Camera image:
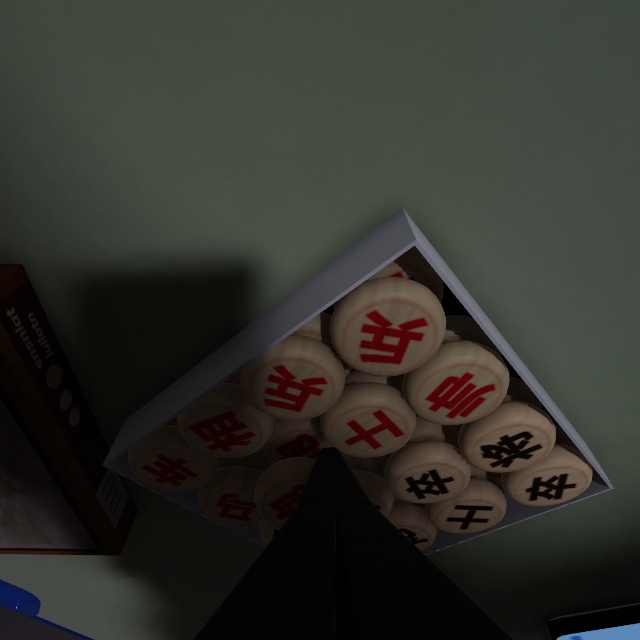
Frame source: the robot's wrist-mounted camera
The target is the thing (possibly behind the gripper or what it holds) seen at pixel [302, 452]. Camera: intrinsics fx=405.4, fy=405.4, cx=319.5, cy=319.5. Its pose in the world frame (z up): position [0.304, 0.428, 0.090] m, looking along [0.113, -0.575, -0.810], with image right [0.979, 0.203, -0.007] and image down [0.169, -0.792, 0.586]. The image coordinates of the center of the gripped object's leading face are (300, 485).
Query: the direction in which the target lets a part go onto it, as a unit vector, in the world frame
[0.00, 0.00, -1.00]

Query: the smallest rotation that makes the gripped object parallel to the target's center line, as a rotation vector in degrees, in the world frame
[11, 1, 0]
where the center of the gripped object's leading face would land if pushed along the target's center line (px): (301, 460)
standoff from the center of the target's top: 8.8 mm

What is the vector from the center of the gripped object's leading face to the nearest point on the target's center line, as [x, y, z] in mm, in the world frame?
[-0.4, 4.2, 0.0]

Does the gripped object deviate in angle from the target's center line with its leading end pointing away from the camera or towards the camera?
away

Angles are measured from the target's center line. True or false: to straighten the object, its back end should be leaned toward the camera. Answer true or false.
false
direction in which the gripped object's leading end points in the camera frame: [-0.01, -0.43, 0.90]
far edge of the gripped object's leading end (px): (298, 513)
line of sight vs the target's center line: 54°

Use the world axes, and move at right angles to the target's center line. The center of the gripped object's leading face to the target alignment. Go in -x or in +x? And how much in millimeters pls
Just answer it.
-x, 0.4 mm

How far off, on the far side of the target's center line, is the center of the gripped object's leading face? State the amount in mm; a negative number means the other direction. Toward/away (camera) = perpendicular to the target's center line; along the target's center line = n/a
4.2

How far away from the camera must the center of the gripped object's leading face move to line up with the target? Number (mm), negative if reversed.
-4.2
